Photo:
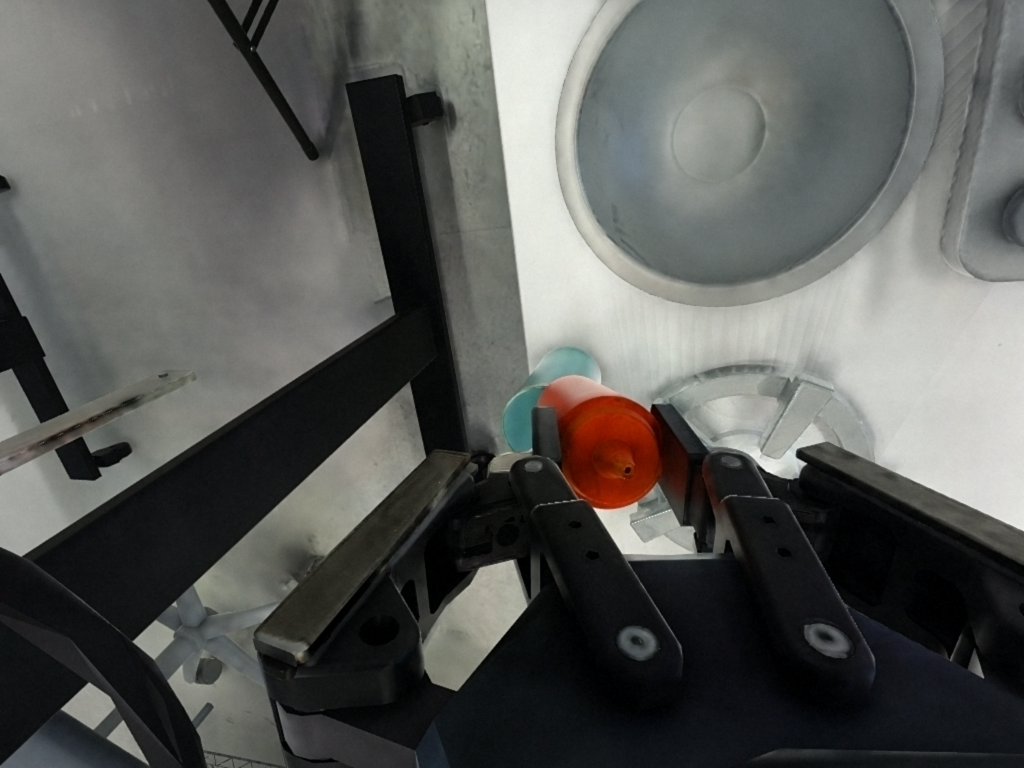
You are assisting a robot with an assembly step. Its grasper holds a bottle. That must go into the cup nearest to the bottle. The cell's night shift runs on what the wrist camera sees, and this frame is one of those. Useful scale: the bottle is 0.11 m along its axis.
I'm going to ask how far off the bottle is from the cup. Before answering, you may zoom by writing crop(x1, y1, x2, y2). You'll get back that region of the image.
crop(280, 240, 760, 720)
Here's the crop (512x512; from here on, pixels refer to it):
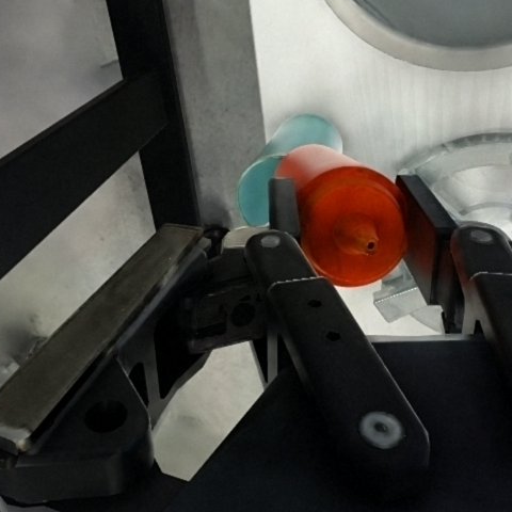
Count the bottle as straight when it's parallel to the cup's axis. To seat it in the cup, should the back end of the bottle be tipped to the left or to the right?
left
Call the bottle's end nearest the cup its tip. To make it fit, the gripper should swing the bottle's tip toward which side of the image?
Right
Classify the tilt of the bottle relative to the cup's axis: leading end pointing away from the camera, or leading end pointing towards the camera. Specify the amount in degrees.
Away, 23 degrees
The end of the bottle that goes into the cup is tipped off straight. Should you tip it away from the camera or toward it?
toward
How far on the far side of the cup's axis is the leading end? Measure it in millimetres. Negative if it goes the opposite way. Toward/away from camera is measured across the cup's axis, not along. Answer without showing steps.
-19.3
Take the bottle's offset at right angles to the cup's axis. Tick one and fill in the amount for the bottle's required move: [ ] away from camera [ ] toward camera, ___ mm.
Away from camera, 19.3 mm
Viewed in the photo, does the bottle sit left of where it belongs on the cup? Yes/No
No
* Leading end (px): [312, 183]
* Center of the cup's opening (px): [284, 202]
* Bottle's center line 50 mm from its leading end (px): [331, 205]
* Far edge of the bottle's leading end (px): [301, 220]
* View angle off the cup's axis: 32 degrees
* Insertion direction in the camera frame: [0.26, -0.41, 0.88]
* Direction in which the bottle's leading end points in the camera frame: [-0.01, -0.10, 1.00]
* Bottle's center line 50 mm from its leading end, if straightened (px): [290, 248]
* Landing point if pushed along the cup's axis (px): [315, 174]
